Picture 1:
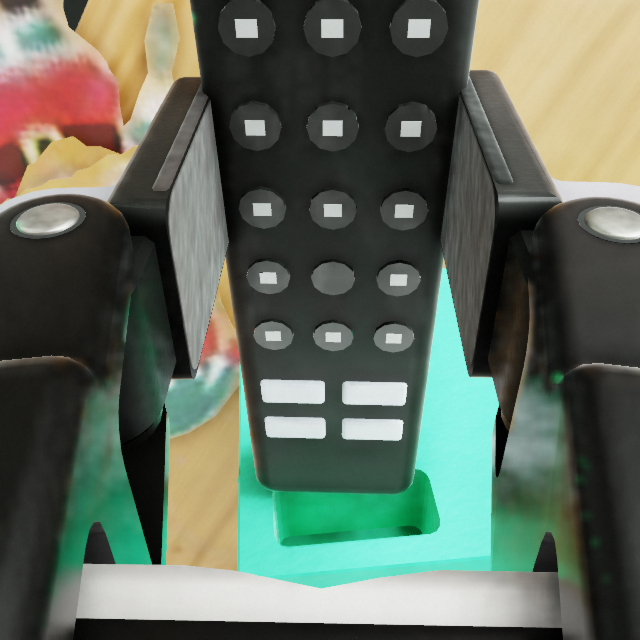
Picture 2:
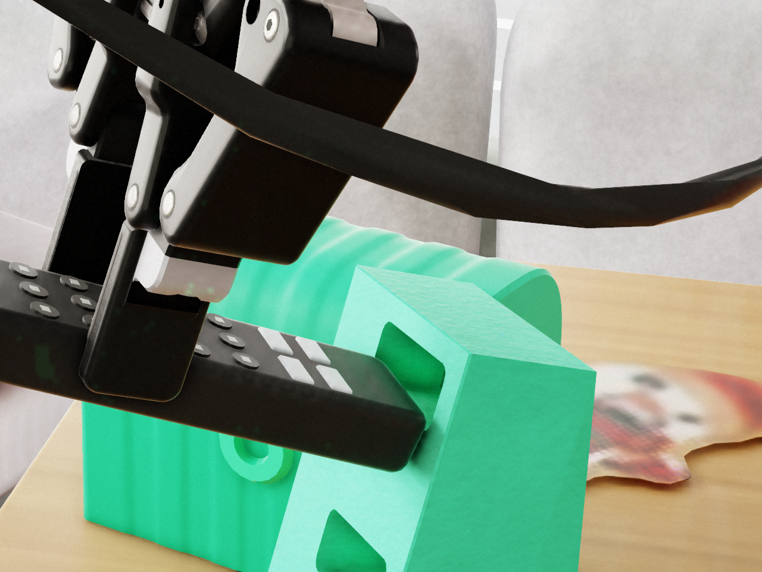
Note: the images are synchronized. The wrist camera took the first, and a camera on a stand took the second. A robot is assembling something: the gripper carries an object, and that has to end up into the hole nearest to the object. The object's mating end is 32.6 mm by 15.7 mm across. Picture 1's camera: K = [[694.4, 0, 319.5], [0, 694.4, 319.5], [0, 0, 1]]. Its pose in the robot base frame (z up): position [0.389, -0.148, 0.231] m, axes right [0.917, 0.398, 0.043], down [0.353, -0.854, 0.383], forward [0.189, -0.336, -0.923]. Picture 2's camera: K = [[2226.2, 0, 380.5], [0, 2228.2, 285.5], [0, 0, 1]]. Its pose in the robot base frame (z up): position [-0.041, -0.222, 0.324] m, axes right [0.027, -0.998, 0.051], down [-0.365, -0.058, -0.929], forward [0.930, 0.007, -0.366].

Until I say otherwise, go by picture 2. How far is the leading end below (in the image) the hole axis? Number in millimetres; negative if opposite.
10.0
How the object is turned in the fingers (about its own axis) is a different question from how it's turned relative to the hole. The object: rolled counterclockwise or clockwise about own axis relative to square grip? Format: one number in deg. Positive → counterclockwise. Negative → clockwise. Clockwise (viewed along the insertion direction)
-1.0
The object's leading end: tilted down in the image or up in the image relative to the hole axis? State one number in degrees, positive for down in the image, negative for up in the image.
5.7
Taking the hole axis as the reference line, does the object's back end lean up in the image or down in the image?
Up
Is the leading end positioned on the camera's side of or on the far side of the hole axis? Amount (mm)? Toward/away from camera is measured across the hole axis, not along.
Far side, 0.1 mm
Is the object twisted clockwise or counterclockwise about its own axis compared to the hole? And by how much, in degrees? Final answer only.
Clockwise, 7.4°
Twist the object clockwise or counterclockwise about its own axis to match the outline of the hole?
Counterclockwise
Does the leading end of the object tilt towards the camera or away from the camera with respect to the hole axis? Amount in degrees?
Away, 1.5°
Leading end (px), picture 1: (335, 467)
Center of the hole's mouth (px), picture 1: (354, 505)
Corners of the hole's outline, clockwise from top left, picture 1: (271, 481), (426, 467), (443, 532), (274, 548)
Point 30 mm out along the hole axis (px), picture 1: (354, 400)
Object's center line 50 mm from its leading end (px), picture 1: (334, 291)
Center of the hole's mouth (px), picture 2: (406, 374)
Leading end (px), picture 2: (396, 416)
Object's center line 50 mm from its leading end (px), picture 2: (208, 370)
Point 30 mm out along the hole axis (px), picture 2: (292, 359)
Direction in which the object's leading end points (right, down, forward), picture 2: [0.84, 0.23, 0.50]
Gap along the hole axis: 1.2 mm
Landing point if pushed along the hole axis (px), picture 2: (400, 417)
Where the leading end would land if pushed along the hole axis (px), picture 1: (335, 470)
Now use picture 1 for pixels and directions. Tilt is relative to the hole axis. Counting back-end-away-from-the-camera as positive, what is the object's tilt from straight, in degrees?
-5.8 degrees
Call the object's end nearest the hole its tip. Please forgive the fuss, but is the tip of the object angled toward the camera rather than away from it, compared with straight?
No
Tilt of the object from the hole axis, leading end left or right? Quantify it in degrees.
Left, 0.9°
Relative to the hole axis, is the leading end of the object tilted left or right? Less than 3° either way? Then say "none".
none
